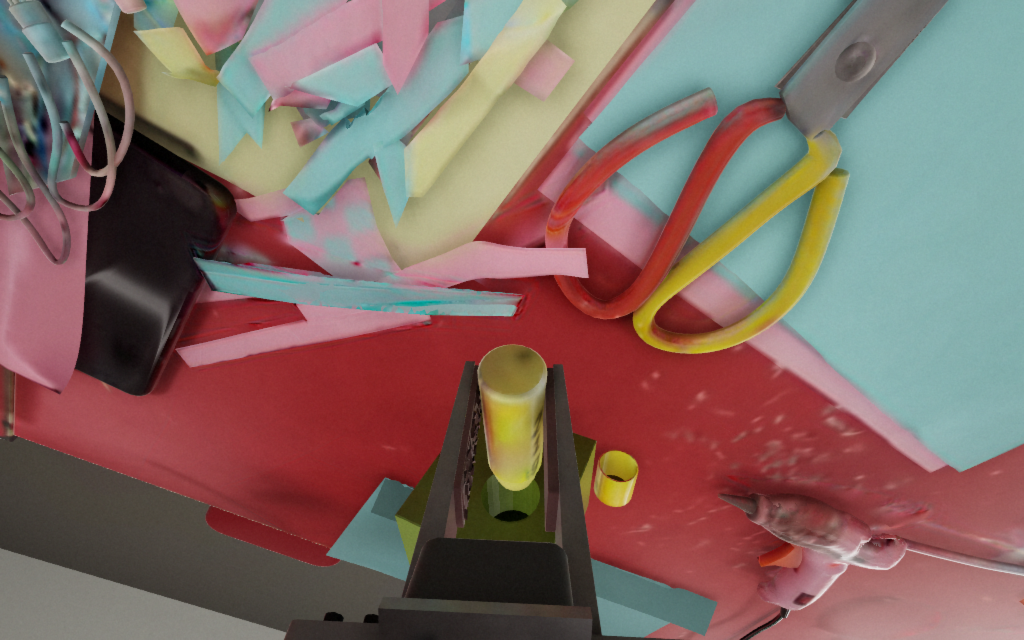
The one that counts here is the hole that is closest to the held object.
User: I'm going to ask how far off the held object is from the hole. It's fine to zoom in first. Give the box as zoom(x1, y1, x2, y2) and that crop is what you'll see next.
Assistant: zoom(370, 290, 670, 590)
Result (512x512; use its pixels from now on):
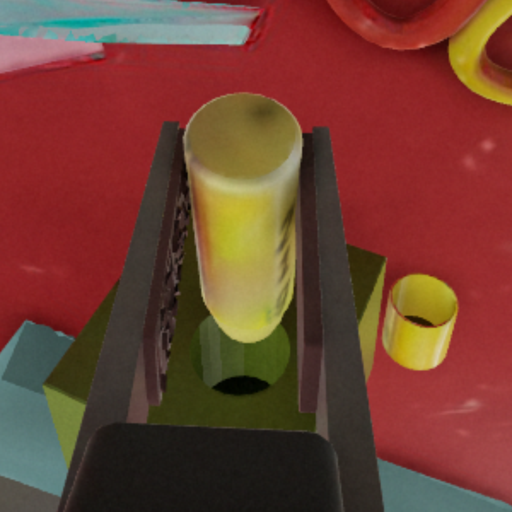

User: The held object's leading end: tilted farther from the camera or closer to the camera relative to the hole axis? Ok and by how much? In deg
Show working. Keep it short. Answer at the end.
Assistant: Leading end at [248, 312]
50 mm back along its center line: [245, 218]
If it were straight, that would be at [245, 184]
The difference has a component of 30.9 px closer to the camera
At about 3.15 px/mm, that's 30.9 / 3.15 = 9.8 mm
Its tail end leans asin(9.8 / 50) = 11° that way, so its leading end points farther from the camera
Answer: 11 degrees farther

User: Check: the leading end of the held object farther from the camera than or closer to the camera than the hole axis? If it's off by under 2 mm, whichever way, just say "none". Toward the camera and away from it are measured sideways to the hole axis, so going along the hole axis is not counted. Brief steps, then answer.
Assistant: Leading end at [248, 312], hole at [239, 348]
Gap along the axis ≈ 10.1 mm
Pushed straight in, it lands at [248, 334]
Its miss has a component of 14.0 px farther from the camera
Scale that way ≈ 3.13 px/mm
Offset = 14.0 / 3.13 = 4.5 mm
Answer: Farther

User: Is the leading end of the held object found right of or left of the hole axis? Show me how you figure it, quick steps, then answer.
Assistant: Leading end at [248, 312], hole at [239, 348]
Gap along the axis ≈ 10.1 mm
Pushed straight in, it lands at [248, 334]
Its miss has a component of 9.4 px right
Scale that way ≈ 3.55 px/mm
Offset = 9.4 / 3.55 = 2.6 mm
Answer: Right

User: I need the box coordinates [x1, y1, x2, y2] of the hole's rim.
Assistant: [189, 305, 290, 395]

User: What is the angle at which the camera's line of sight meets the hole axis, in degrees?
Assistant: 33

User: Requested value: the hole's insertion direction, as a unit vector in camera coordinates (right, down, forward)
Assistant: [0.02, 0.81, 0.59]
